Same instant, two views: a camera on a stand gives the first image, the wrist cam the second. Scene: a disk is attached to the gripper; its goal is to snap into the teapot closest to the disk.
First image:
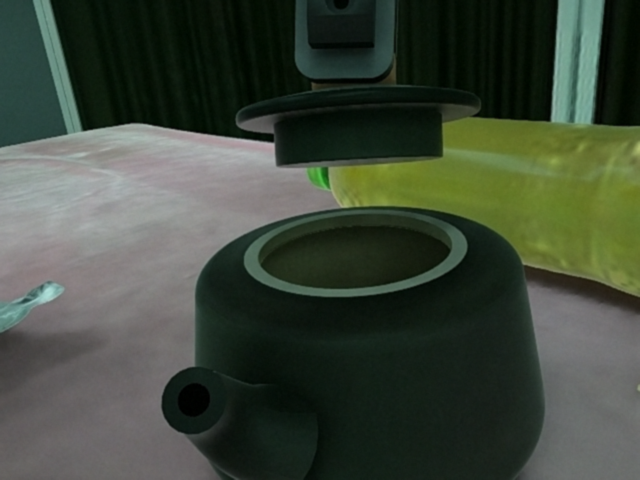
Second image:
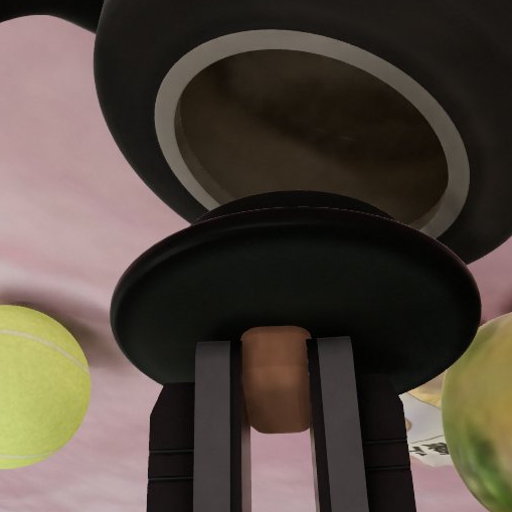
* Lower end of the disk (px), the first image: (358,162)
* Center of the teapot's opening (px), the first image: (353,244)
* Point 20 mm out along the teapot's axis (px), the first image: (347,171)
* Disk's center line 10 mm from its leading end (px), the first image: (356,122)
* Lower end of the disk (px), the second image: (295,269)
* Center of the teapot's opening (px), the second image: (308,163)
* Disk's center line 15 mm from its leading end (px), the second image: (297,344)
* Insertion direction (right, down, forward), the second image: [0.24, -0.85, 0.47]
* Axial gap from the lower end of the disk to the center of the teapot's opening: 21 mm
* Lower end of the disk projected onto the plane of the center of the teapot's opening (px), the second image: (324,176)
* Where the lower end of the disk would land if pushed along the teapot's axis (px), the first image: (364,240)
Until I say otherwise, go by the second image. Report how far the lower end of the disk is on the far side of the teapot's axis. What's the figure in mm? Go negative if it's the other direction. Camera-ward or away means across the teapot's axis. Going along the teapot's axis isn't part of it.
2
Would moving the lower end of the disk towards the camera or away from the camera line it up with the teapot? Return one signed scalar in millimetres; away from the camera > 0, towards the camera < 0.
-2
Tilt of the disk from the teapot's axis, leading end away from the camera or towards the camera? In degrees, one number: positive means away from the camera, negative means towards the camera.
3.5
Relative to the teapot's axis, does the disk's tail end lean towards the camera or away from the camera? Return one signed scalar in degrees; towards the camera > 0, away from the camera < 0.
3.5
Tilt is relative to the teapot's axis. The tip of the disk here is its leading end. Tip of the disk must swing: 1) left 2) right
2
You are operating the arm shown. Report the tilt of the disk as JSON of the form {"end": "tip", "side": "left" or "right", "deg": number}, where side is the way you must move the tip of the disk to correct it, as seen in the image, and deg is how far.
{"end": "tip", "side": "right", "deg": 15.4}
